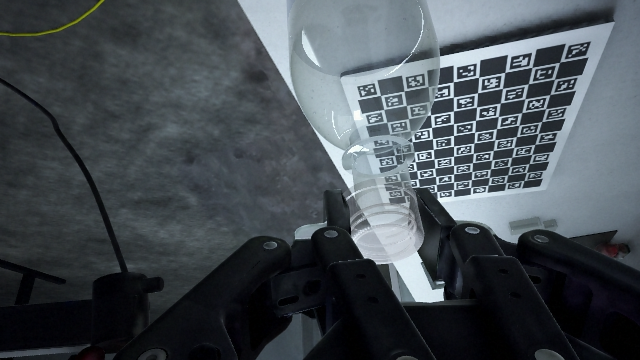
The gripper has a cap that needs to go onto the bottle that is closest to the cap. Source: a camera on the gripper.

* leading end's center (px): [377, 203]
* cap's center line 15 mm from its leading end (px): [382, 235]
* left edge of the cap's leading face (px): [338, 209]
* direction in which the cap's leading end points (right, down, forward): [-0.04, -0.76, 0.65]
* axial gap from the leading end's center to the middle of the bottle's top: 20 mm
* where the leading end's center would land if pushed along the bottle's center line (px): [370, 161]
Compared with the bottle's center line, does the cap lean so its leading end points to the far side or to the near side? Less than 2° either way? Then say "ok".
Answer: far side
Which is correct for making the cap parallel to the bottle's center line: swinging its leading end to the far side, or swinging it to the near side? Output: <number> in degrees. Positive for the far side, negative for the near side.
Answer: -11
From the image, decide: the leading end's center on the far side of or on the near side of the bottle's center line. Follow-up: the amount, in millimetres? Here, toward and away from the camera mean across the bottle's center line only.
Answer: near side, 2 mm
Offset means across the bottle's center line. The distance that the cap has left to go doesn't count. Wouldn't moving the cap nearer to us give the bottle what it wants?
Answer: No
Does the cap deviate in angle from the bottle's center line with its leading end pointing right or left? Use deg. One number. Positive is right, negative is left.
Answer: -1
